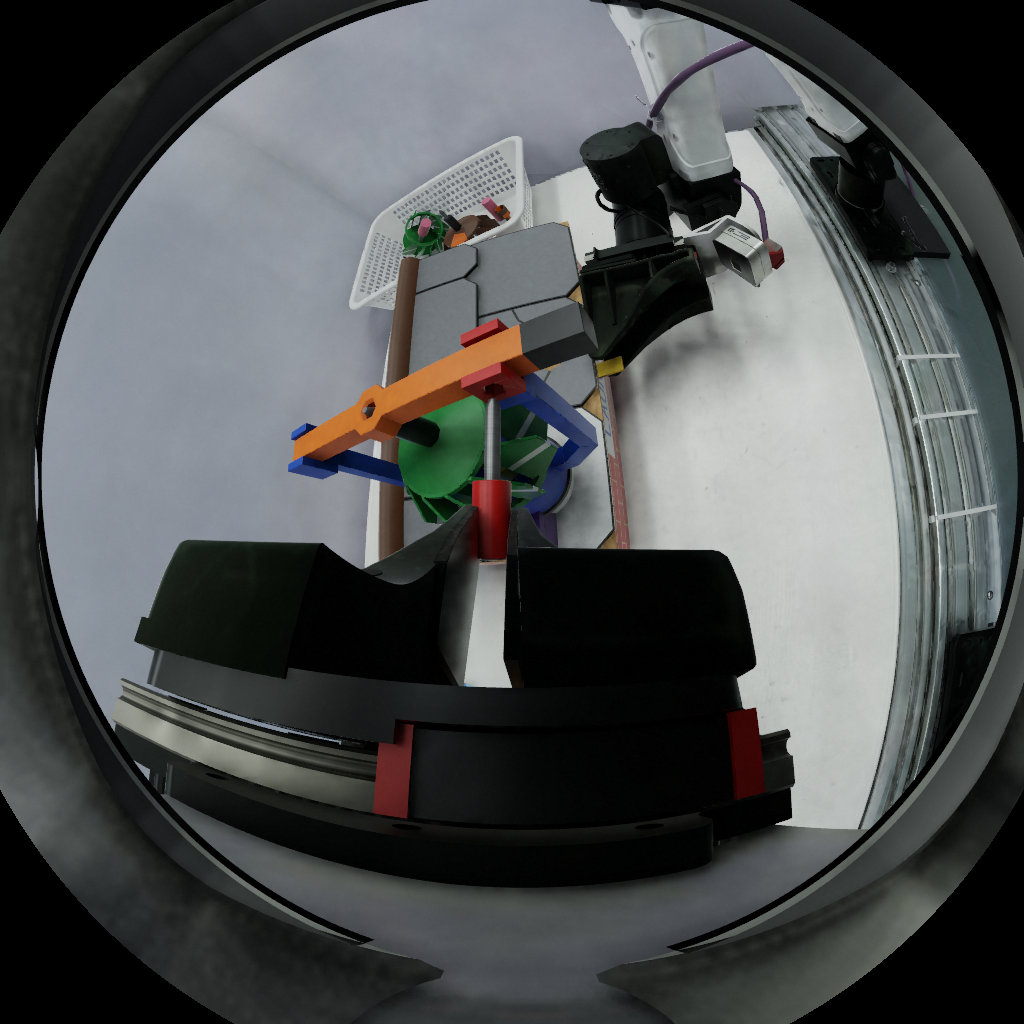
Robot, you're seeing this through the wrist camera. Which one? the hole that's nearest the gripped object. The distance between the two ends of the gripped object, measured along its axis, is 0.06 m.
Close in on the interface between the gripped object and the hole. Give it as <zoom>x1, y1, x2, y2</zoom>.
<zoom>430, 370, 550, 490</zoom>
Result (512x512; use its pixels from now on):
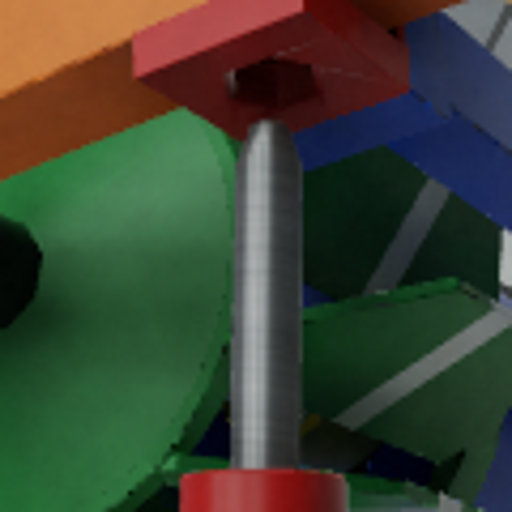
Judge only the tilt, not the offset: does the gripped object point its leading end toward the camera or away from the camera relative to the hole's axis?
Toward
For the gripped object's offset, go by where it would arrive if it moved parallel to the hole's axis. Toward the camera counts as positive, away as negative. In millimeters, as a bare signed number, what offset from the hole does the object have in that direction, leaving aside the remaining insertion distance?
-2.2
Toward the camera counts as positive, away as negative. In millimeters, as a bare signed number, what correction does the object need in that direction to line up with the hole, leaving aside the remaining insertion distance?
2.2
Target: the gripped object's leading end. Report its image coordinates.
x=269, y=124
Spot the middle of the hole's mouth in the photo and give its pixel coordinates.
x=273, y=84
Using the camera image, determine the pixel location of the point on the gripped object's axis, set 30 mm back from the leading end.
x=265, y=454
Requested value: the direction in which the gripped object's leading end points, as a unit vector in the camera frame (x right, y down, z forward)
[0.01, -1.00, 0.03]
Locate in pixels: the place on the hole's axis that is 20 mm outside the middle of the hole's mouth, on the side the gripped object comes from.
x=287, y=289
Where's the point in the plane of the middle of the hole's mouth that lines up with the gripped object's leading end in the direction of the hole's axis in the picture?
x=268, y=96
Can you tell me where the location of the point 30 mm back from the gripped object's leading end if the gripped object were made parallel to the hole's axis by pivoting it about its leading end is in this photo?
x=290, y=441
